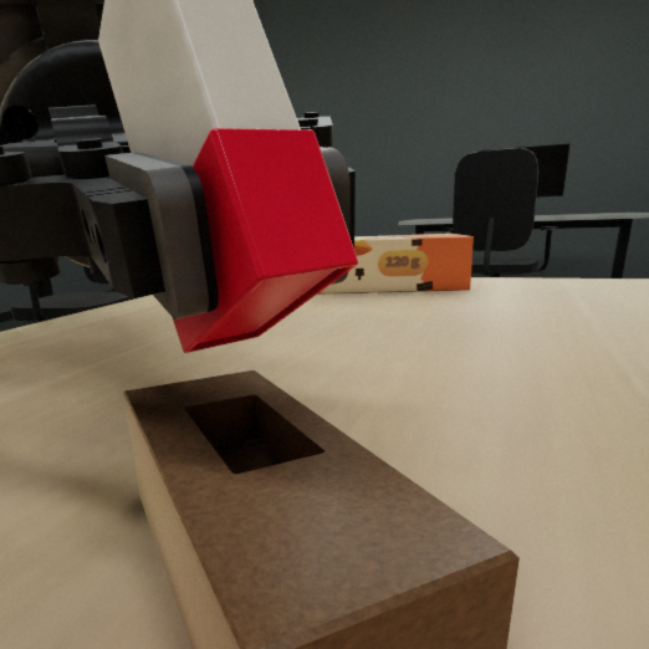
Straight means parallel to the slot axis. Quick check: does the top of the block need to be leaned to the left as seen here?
No.
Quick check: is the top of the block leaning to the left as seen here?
Yes.
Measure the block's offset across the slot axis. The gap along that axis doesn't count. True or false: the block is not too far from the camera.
True
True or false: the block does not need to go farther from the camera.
False
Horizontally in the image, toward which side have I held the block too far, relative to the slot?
The right.
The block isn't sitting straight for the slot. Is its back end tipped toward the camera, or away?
Away
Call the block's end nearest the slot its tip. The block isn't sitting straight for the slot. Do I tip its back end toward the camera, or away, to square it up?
Toward
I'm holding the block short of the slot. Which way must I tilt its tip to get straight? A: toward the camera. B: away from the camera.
B
